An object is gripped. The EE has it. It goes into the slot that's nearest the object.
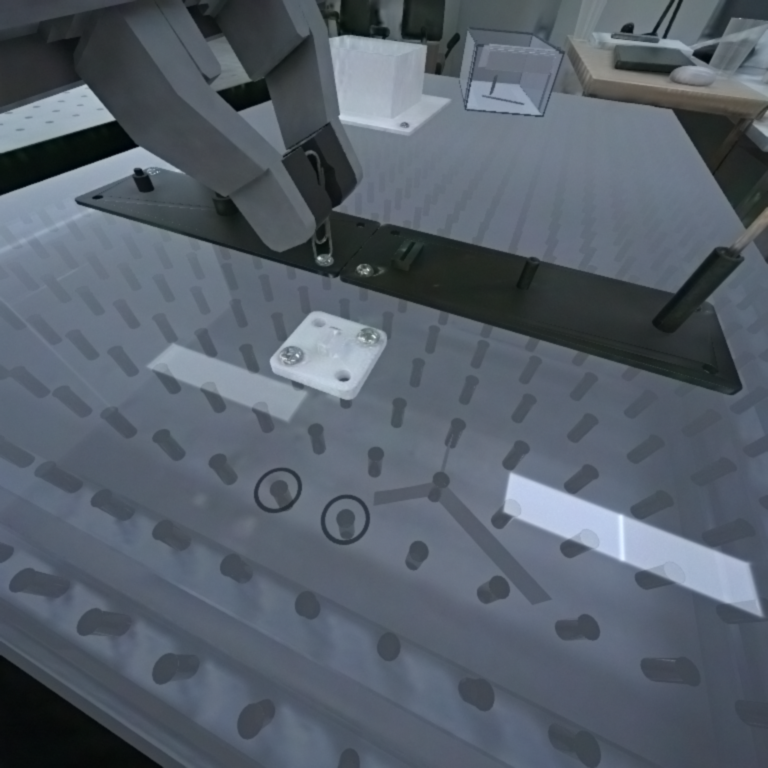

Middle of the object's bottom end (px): (324, 262)
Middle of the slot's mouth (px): (330, 336)
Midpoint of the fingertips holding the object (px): (324, 220)
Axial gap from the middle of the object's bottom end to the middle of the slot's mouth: 34.8 mm
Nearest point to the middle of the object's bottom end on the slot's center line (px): (323, 263)
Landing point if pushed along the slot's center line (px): (331, 336)
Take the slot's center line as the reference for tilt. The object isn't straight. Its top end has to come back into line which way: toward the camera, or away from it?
away
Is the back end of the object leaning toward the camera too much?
Yes
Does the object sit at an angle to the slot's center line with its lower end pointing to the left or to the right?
Right
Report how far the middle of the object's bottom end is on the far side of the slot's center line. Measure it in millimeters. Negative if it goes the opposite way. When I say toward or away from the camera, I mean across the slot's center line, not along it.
+0.2
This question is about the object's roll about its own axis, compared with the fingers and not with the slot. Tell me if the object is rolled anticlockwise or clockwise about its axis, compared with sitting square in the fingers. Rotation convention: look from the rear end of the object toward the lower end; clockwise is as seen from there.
Clockwise
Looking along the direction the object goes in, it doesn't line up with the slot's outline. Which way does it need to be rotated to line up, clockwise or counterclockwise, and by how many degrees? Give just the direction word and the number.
counterclockwise 21
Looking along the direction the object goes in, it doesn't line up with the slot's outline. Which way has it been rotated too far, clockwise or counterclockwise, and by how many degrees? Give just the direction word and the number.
clockwise 21
